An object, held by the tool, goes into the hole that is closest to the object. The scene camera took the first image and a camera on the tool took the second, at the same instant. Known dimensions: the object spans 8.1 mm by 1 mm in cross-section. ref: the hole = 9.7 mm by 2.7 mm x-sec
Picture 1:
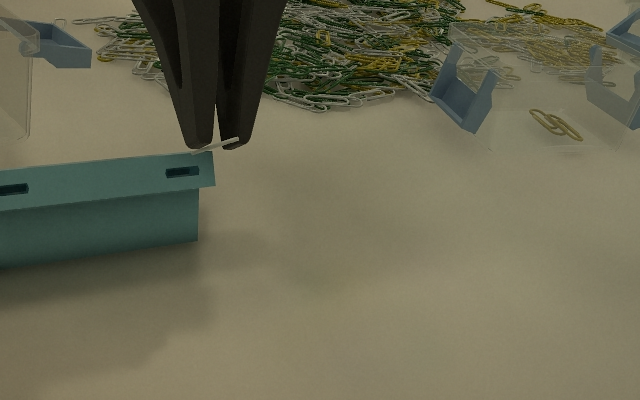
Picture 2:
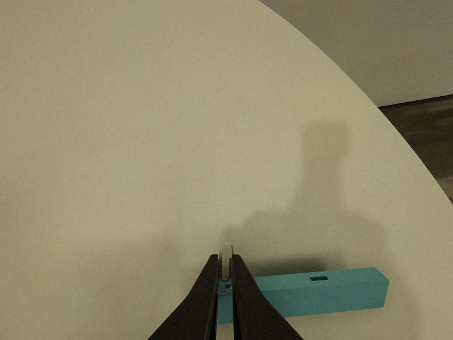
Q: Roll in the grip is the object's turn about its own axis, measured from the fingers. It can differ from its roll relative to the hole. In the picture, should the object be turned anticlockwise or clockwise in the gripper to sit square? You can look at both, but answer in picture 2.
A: clockwise

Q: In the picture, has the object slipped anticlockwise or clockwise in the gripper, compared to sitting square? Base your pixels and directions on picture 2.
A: anticlockwise

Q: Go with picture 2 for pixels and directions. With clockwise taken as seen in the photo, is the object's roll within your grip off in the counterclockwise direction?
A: Yes

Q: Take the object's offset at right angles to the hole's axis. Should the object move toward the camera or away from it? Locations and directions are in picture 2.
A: away

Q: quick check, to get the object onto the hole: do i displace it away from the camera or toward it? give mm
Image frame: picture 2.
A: away from the camera, 6.1 mm

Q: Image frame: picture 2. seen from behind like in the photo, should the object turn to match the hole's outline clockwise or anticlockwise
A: clockwise

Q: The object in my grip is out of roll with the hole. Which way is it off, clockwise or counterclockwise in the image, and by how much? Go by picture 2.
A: Counterclockwise, by 12°.

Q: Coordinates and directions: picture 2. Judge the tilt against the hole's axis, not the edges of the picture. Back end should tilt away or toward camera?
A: away

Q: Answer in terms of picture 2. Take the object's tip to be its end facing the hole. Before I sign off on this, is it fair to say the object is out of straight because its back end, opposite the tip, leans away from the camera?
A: No

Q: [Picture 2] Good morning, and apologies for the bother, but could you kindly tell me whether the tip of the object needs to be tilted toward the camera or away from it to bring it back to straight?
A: Toward

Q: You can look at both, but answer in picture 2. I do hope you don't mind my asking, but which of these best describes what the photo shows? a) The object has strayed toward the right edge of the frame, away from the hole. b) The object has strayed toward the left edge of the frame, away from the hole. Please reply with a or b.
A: b

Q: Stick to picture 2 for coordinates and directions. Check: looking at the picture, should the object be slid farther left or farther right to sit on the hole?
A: Farther right

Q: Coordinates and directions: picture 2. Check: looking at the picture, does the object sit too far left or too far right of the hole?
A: Too far left
